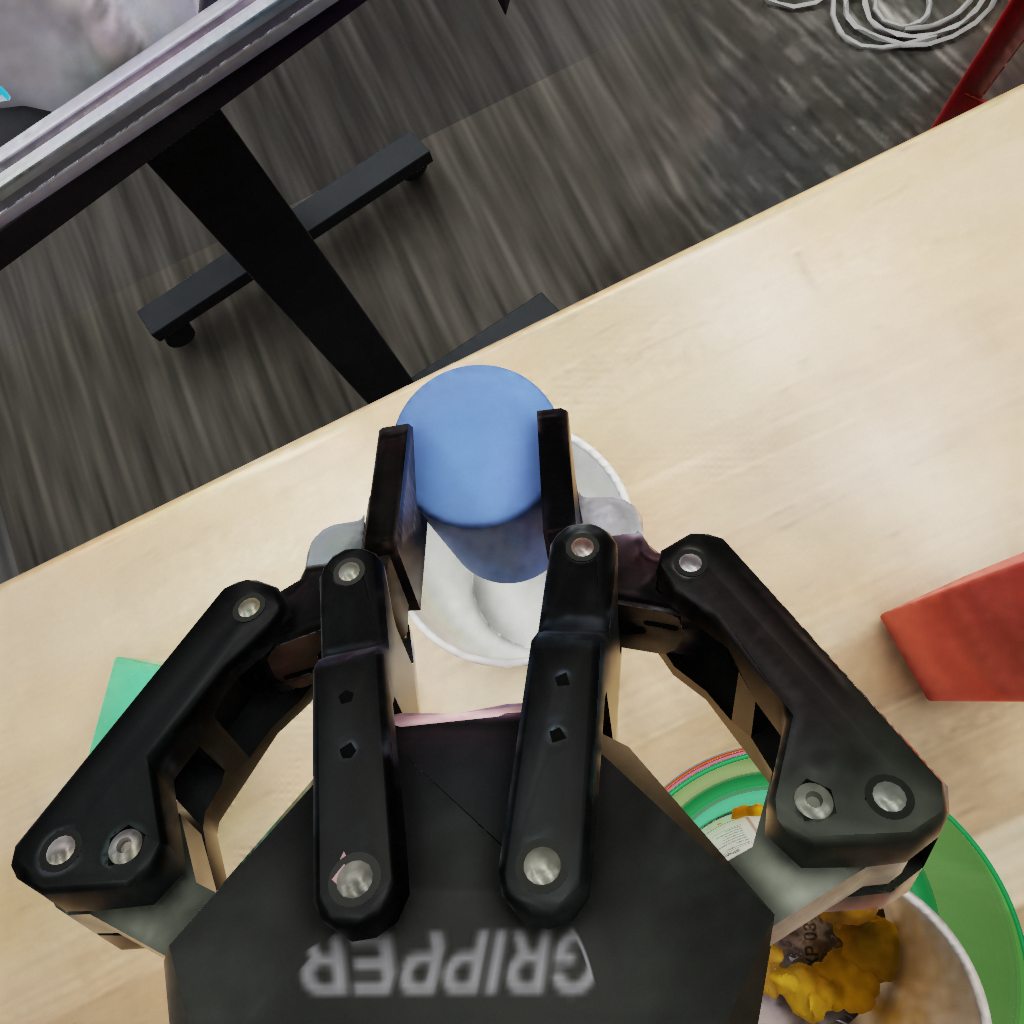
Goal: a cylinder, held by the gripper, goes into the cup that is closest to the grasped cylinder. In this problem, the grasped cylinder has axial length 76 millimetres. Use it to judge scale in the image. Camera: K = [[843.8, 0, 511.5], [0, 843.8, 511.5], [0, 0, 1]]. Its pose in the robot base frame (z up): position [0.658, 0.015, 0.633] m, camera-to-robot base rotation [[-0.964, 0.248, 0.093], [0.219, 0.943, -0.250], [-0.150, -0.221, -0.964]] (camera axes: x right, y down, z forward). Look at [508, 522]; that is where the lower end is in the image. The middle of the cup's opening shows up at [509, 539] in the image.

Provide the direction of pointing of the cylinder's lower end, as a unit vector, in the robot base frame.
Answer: [0.06, 0.01, -1.00]
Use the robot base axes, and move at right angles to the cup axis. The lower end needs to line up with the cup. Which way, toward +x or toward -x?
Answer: +x
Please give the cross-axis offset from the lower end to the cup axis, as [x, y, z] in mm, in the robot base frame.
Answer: [1.8, 3.8, 0.0]
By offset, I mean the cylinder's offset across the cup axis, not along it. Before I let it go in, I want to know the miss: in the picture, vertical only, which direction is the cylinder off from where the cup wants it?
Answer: Up
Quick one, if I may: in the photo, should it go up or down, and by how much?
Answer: Down, 4 mm
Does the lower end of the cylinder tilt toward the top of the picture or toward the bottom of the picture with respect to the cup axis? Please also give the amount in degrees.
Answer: Down, 1 deg
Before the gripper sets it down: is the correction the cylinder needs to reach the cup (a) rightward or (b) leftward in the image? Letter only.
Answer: b
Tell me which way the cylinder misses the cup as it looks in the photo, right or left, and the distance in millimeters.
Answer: Right, 1 millimeter
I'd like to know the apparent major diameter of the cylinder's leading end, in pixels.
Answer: 124 px
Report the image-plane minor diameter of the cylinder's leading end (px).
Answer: 120 px
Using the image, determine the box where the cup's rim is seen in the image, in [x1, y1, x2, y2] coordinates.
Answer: [395, 427, 628, 658]
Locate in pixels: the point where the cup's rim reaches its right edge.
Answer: [629, 536]
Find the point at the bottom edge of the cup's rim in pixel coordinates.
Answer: [509, 660]
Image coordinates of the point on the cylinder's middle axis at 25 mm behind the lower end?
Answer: [500, 501]
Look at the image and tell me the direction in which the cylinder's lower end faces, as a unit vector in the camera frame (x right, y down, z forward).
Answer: [0.09, 0.24, 0.97]
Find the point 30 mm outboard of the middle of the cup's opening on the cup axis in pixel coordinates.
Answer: [493, 519]
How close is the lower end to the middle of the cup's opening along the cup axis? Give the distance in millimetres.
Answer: Can't tell exactly from nearly end-on: probably 0 to 13 mm. A look from the side would help.
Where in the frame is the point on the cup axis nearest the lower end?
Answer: [505, 535]
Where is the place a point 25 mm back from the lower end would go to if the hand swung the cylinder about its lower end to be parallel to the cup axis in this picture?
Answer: [495, 503]
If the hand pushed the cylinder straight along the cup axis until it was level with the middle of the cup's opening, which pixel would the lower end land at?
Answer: [512, 527]
